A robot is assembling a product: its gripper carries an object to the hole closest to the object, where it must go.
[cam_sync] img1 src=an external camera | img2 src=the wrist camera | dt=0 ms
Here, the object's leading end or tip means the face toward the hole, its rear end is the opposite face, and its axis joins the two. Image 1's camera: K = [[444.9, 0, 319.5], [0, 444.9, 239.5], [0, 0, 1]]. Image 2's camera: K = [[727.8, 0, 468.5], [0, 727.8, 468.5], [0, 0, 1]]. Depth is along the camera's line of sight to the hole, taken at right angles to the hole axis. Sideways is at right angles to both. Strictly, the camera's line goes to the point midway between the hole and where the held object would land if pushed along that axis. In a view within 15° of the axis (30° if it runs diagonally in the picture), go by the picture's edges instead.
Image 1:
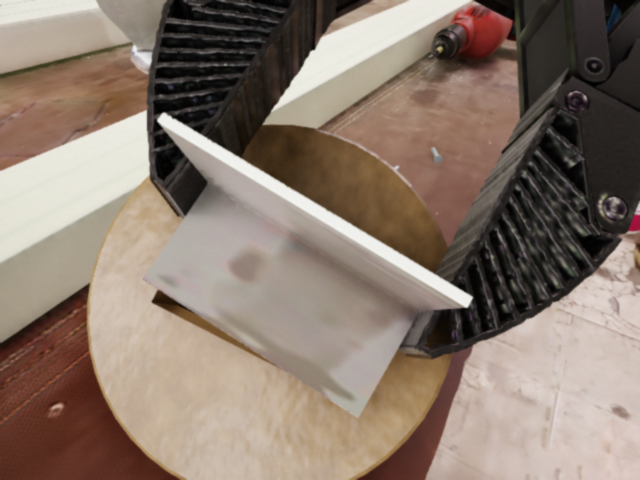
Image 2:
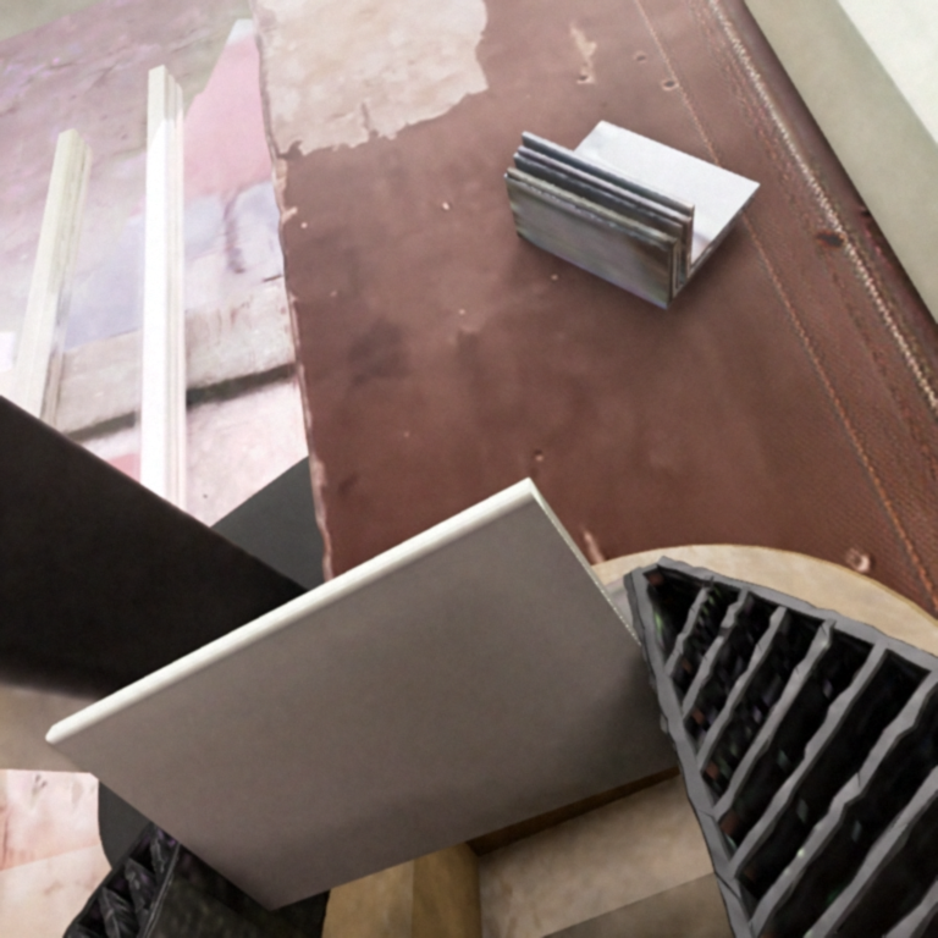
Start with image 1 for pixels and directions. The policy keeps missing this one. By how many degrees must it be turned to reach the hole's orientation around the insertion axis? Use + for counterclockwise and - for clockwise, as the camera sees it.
6°

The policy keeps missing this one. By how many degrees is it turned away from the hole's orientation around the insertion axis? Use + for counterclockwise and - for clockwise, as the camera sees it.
-6°

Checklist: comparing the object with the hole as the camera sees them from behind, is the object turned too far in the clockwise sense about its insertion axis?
Yes

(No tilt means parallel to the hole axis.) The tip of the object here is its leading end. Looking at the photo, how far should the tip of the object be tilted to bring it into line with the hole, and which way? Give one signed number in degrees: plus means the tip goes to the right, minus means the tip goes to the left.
3°

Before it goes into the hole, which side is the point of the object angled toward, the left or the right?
It's angled toward the left.

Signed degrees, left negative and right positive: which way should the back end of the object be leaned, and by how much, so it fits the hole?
-3°

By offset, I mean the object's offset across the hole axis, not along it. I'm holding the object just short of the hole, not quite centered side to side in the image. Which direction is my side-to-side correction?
Leftward.

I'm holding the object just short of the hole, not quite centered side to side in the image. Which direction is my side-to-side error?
Rightward.

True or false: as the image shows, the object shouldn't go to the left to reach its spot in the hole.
False
